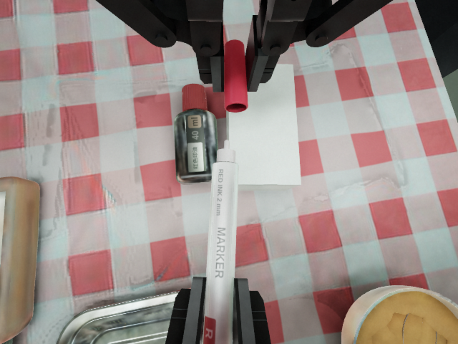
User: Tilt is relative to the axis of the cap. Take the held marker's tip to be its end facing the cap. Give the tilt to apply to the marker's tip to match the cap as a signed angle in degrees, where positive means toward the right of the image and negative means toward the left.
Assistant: -4.2°

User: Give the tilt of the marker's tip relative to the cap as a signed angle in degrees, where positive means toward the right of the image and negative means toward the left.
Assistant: +4.2°

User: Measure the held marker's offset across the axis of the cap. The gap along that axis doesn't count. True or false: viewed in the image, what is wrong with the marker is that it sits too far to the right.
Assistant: False
